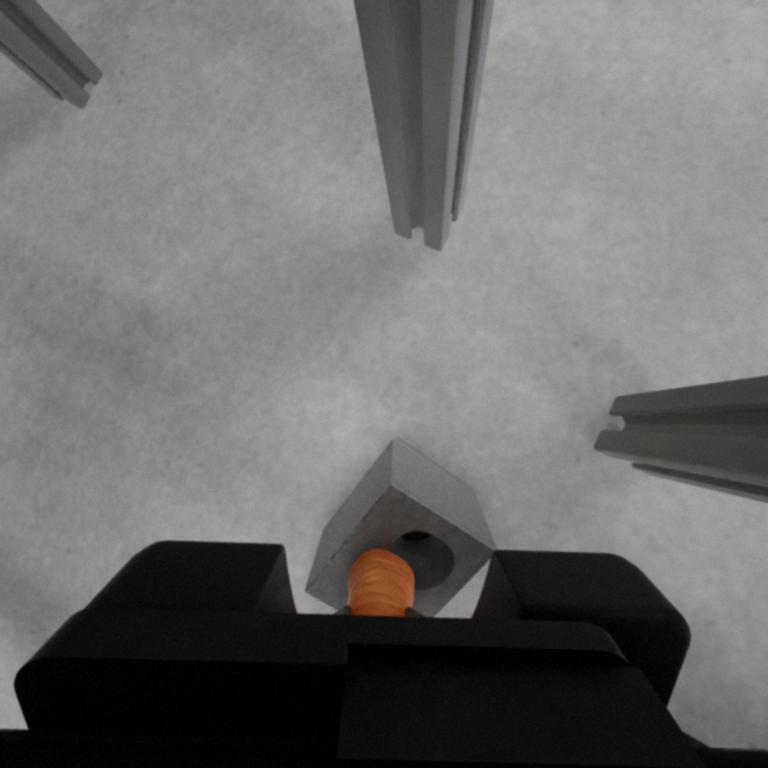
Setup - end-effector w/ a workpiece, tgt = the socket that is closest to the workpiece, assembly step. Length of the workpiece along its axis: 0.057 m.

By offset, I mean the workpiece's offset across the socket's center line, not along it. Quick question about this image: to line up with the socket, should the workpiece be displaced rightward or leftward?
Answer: It should be displaced rightward.
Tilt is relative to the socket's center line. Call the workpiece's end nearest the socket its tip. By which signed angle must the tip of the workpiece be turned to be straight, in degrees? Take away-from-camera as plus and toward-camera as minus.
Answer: -5°
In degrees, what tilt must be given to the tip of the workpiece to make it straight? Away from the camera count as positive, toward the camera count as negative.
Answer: -5°
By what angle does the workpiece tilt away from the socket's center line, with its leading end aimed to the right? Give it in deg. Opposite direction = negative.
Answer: -1
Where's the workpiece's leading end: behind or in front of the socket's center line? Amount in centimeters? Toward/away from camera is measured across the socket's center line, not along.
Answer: Behind, 0.8 cm
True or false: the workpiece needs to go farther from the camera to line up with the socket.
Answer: False
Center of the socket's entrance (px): [418, 561]
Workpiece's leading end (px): [379, 577]
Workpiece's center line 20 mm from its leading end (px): [378, 612]
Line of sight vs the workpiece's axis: 40°
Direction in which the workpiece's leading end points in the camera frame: [0.02, -0.18, 0.98]
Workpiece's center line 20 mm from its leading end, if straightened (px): [377, 615]
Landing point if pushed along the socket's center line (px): [379, 575]
